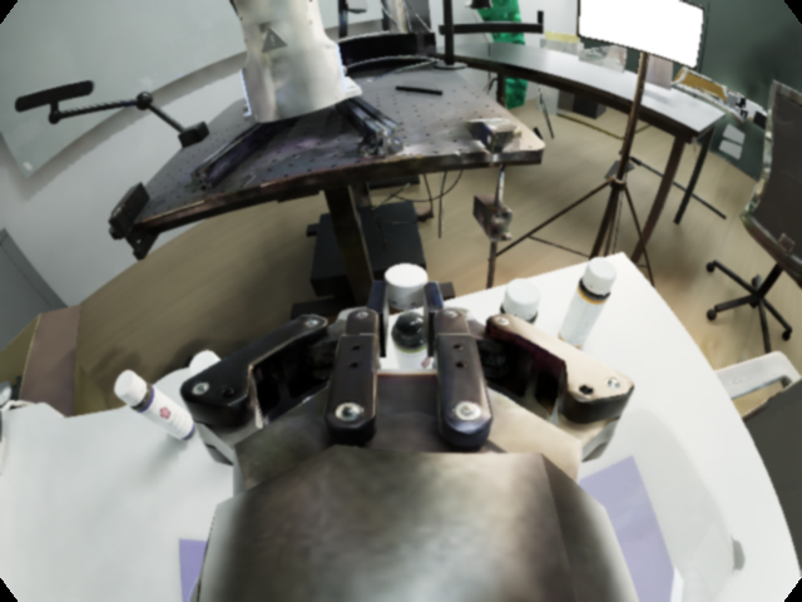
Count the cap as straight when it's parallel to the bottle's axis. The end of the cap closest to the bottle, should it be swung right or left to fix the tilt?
It should be swung right.

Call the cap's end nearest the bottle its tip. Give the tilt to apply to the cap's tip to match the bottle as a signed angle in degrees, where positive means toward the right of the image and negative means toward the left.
+7°

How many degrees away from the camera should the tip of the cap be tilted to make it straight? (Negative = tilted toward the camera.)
11°

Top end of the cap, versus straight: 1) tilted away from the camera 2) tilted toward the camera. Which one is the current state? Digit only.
1

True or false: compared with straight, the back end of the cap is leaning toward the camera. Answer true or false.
false
